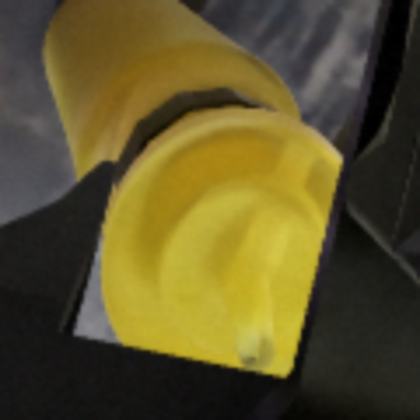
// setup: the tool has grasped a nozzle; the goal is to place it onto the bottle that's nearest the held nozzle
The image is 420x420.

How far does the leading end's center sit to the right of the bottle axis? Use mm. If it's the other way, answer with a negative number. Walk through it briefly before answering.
Leading end at x=234, y=237, bottle at x=221, y=198
Gap along the axis ≈ 35.6 mm
Pushed straight on, it lands at x=198, y=181
Its miss has a component of 23.4 px to the left
Scale that way ≈ 3.97 px/mm
Offset = 23.4 / 3.97 = 5.9 mm
=> -5.9
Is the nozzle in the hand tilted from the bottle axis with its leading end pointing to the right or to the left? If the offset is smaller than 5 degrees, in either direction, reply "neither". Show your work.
Leading end at x=234, y=237
50 mm back along its center line: x=257, y=345
If it were straight, that would be at x=313, y=359
The difference has a component of 55.0 px to the left
At about 6.11 px/mm, that's 55.0 / 6.11 = 9.0 mm
Its tail end leans asin(9.0 / 50) = 10° that way, so its leading end points to the right
=> Right
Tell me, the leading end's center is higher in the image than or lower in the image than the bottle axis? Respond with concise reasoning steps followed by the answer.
Leading end at x=234, y=237, bottle at x=221, y=198
Gap along the axis ≈ 35.6 mm
Pushed straight on, it lands at x=198, y=181
Its miss has a component of 18.9 px toward the top of the picture
Scale that way ≈ 3.87 px/mm
Offset = 18.9 / 3.87 = 4.9 mm
=> Higher
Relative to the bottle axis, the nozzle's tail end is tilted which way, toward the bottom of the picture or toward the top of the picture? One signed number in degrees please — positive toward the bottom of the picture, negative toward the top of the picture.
-4
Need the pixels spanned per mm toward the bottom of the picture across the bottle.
3.8
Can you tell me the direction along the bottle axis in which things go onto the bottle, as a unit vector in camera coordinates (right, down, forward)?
[-0.27, -0.15, 0.95]
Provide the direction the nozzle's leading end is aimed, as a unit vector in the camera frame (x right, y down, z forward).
[-0.09, -0.09, 0.99]
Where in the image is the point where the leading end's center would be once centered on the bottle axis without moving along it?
x=261, y=256
